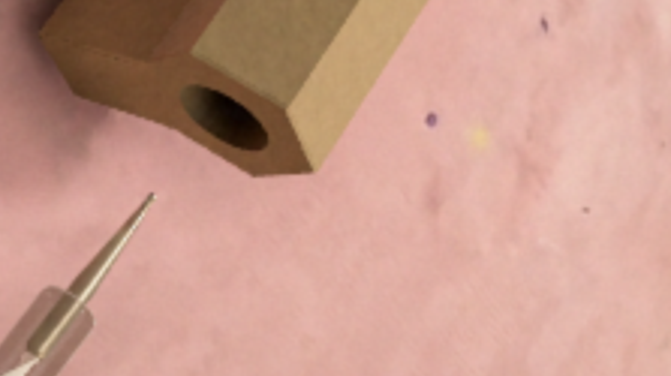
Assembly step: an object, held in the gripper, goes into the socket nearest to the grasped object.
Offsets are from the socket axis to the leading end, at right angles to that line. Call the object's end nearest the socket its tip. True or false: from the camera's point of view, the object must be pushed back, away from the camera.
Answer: True

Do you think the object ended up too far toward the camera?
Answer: Yes

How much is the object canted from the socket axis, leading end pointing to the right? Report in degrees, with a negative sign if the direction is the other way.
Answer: +3

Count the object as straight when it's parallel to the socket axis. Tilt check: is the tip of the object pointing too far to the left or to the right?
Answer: right

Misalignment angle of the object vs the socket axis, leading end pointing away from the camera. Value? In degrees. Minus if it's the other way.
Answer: -5

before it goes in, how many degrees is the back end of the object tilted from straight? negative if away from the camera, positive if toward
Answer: -5°
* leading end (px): [154, 194]
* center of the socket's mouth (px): [223, 118]
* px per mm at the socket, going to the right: 7.9
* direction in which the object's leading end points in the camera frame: [0.61, -0.77, 0.19]
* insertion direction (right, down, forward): [0.57, -0.77, 0.28]
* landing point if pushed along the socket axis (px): [218, 100]
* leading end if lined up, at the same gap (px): [160, 211]
